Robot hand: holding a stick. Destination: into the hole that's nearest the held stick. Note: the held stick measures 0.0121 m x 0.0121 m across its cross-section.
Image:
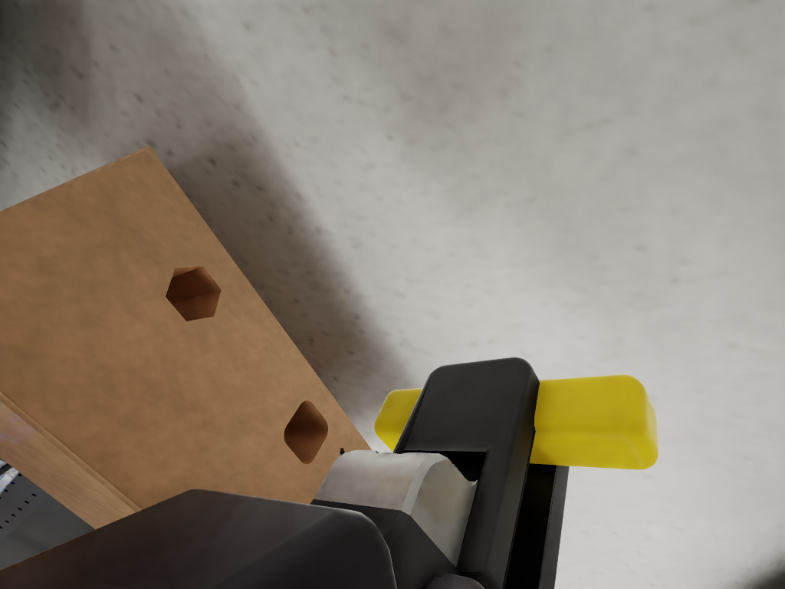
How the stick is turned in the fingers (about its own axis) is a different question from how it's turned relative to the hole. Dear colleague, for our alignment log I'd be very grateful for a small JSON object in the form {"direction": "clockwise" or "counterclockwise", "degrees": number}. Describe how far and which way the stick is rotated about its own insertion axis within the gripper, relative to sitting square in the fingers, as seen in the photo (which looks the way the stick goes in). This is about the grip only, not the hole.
{"direction": "counterclockwise", "degrees": 5}
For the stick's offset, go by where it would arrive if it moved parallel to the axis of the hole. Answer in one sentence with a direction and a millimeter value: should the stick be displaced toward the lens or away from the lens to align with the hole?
It should be displaced 8.2 mm away from the lens.
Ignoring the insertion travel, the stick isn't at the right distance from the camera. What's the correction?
Move it farther from the camera.
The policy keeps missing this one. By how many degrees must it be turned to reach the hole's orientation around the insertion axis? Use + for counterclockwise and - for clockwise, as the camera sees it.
-5°
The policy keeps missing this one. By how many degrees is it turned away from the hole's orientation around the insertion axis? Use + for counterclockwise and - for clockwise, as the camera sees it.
5°
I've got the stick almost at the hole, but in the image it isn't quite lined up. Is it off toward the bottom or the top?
top
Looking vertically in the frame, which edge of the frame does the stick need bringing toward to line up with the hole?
The bottom edge
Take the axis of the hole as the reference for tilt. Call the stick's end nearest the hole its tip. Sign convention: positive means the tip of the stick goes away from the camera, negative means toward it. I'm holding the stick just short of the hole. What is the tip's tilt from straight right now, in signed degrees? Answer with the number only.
6
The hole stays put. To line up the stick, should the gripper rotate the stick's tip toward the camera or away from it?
Rotate the tip 6° toward the camera.
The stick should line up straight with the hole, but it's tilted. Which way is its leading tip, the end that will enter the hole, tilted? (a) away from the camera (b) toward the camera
a
